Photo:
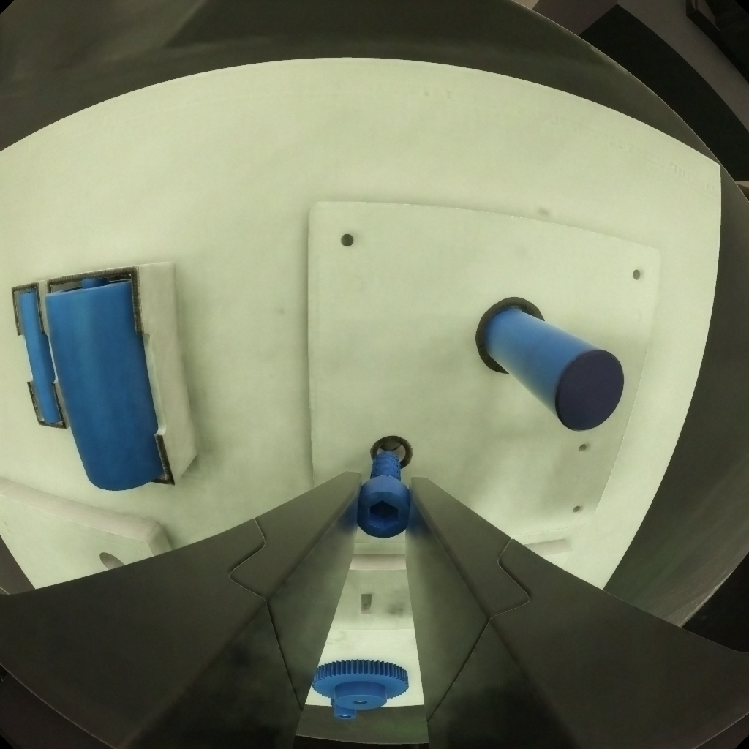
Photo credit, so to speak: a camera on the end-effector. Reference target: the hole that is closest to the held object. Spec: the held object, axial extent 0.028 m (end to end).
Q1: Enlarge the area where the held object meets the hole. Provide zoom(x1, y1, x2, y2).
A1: zoom(300, 420, 450, 570)
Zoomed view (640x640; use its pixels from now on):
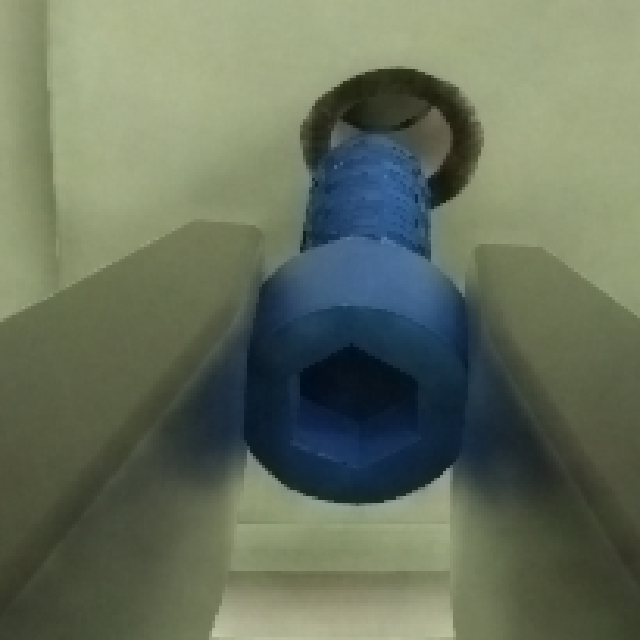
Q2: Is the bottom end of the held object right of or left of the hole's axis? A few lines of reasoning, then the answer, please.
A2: Leading end at (369, 190), hole at (391, 145)
Gap along the axis ≈ 6.8 mm
Pushed straight in, it lands at (364, 137)
Its miss has a component of 25.9 px left
Scale that way ≈ 14.12 px/mm
Offset = 25.9 / 14.12 = 1.8 mm
Answer: Left
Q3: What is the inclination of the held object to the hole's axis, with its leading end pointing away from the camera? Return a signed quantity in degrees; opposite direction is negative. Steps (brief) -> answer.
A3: If it were straight, the held object would be seen about 34° from end-on
It's seen about 24° from end-on
Its rear end leans 34 - 24 = 10° closer to the camera, so its leading end points farther from the camera
Answer: 10
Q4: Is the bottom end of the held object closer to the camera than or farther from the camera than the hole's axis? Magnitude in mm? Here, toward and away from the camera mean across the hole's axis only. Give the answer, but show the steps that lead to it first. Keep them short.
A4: Leading end at (369, 190), hole at (391, 145)
Gap along the axis ≈ 6.8 mm
Pushed straight in, it lands at (364, 137)
Its miss has a component of 11.8 px closer to the camera
Scale that way ≈ 11.85 px/mm
Offset = 11.8 / 11.85 = 1.0 mm
Answer: Closer, 1.0 mm
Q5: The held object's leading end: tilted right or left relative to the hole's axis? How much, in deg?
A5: Right, 4°
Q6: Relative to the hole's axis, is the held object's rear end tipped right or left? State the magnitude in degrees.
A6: Left, 4°
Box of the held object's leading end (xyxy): [310, 135, 428, 243]
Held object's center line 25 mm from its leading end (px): (356, 382)
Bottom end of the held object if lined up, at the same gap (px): (398, 199)
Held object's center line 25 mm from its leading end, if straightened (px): (394, 446)
